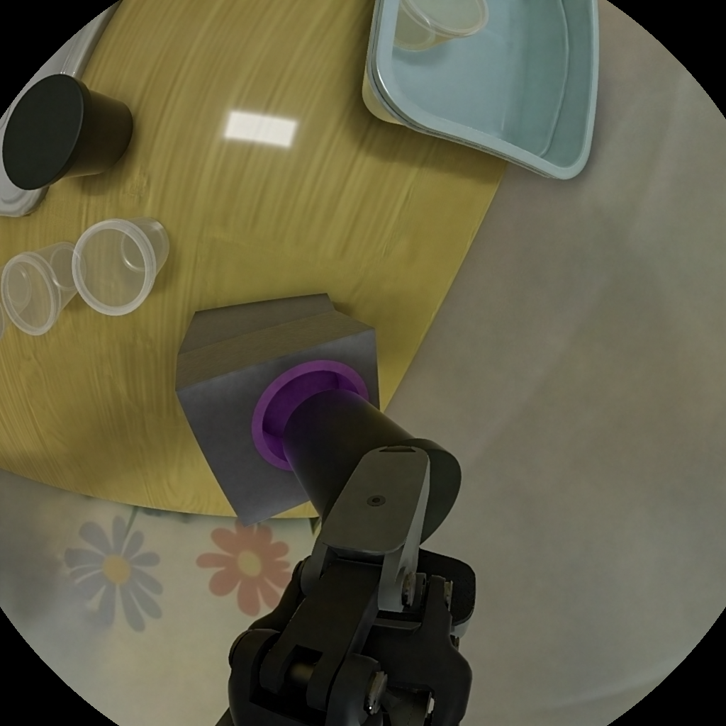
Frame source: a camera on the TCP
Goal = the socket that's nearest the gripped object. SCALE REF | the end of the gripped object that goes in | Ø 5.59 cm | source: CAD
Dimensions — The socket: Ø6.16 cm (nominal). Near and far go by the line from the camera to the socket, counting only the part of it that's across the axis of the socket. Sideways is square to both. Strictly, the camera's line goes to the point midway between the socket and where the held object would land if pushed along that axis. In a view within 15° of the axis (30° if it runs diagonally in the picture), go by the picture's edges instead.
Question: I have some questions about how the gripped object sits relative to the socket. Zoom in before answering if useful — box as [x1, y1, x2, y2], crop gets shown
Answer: [240, 340, 450, 550]
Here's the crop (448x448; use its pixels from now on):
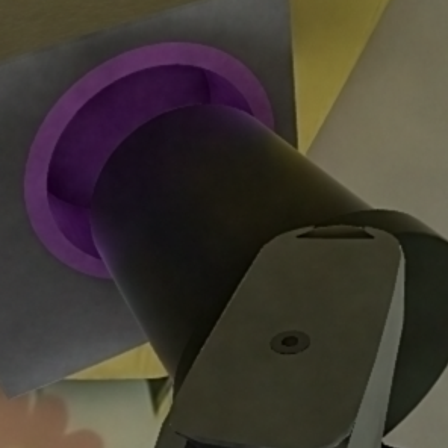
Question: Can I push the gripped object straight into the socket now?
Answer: Not yet. Tilt the gripped object's rear end 5° further from the camera, pivoting on its leading end. Shift the gripped object 0.8 cm nearer to the camera. Then push it straight in.
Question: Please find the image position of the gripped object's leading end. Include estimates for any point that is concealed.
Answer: x=187, y=197
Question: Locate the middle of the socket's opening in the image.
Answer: x=158, y=171
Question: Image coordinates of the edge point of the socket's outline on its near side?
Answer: x=95, y=93
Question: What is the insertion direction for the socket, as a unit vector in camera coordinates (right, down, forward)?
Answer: [-0.52, -0.35, 0.78]
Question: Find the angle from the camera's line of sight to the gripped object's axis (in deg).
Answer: 38°
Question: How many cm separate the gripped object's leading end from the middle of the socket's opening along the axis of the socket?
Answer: 0.7 cm
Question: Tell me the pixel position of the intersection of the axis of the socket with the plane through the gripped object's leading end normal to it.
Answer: x=168, y=184
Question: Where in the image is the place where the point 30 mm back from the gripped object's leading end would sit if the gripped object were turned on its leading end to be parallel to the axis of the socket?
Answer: x=244, y=263
